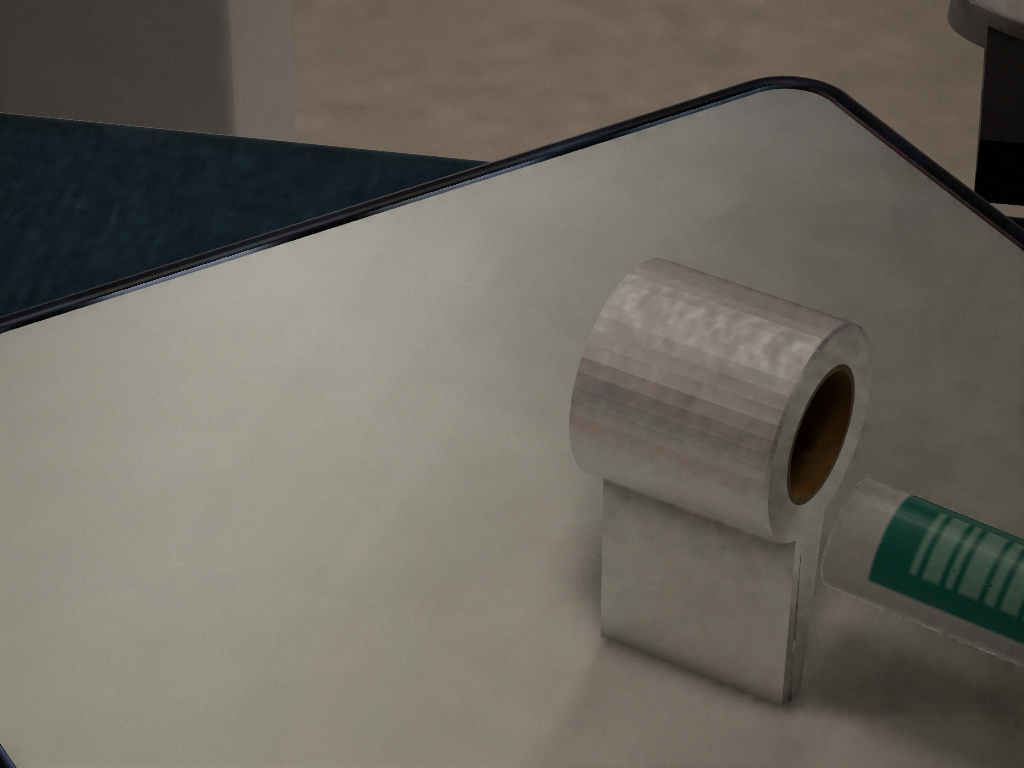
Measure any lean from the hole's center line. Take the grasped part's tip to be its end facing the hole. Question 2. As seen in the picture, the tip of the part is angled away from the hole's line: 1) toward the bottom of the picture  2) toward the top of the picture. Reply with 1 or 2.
2
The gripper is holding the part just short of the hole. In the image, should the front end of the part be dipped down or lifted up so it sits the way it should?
down
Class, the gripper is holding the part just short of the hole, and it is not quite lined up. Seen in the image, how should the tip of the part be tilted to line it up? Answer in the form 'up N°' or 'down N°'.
down 2.1°
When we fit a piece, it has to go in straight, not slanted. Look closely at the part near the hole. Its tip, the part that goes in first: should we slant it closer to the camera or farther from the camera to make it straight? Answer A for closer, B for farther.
B
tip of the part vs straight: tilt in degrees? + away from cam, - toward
-3.4°
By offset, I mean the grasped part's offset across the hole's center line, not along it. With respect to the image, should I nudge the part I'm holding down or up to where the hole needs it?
up
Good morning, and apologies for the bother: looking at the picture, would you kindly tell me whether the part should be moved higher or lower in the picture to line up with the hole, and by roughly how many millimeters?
Higher, by 12.0 mm
